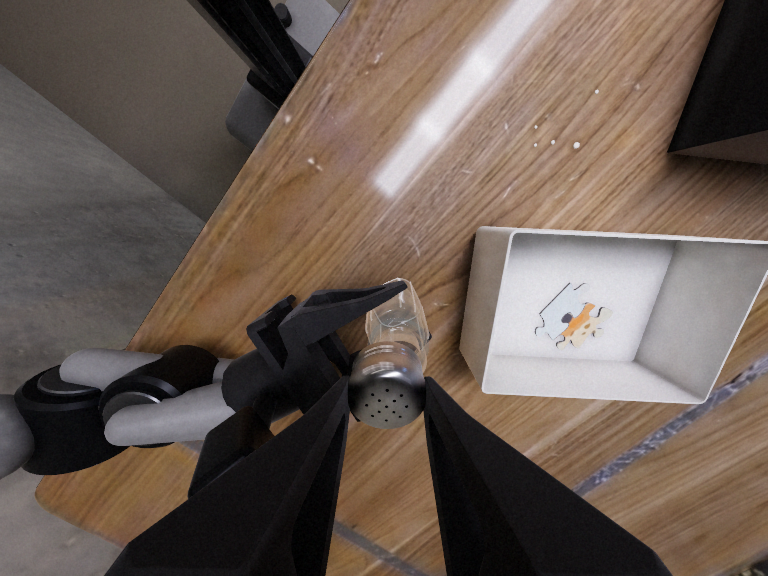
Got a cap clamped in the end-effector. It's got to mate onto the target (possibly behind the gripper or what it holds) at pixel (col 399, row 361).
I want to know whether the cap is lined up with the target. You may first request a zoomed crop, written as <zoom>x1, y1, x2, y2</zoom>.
<zoom>300, 270, 460, 430</zoom>
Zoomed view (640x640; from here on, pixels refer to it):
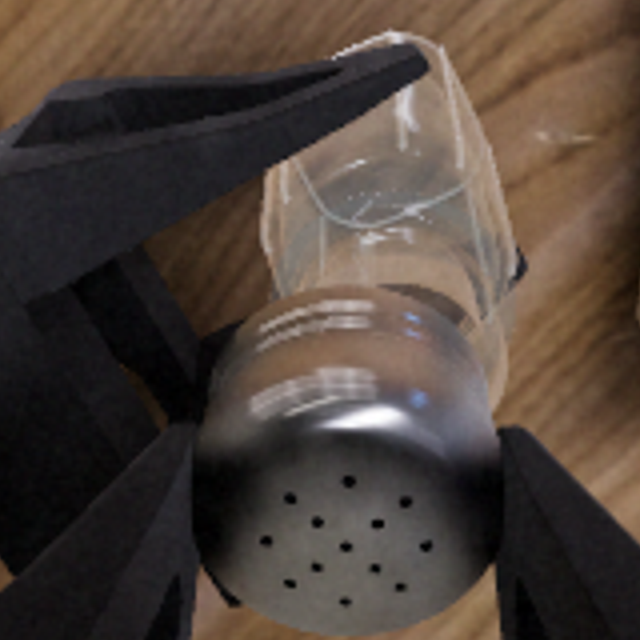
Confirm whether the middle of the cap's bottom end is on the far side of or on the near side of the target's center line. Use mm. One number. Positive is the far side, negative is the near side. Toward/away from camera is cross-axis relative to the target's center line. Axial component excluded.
-5.1
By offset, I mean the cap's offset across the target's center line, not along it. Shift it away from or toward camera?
Away
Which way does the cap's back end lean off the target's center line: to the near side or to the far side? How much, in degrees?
5.8° to the far side
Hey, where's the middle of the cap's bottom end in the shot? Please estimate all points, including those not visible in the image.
x=348, y=402
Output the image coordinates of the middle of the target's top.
x=397, y=365
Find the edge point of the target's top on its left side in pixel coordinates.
x=286, y=368
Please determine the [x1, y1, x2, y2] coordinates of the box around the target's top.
[289, 267, 507, 458]
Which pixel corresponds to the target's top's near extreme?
x=395, y=265
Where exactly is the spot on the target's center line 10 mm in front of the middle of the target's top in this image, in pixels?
x=400, y=410
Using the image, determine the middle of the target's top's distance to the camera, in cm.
14.1 cm
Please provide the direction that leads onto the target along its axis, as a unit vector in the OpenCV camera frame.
[0.02, -0.28, 0.96]
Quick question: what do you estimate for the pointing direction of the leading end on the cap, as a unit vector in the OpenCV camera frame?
[0.02, -0.37, 0.93]
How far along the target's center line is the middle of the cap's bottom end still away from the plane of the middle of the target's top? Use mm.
15.5 mm
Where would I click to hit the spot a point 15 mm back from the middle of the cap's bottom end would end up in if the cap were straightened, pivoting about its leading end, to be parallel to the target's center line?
x=347, y=487
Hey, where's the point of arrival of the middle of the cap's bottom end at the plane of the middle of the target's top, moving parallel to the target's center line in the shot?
x=349, y=333
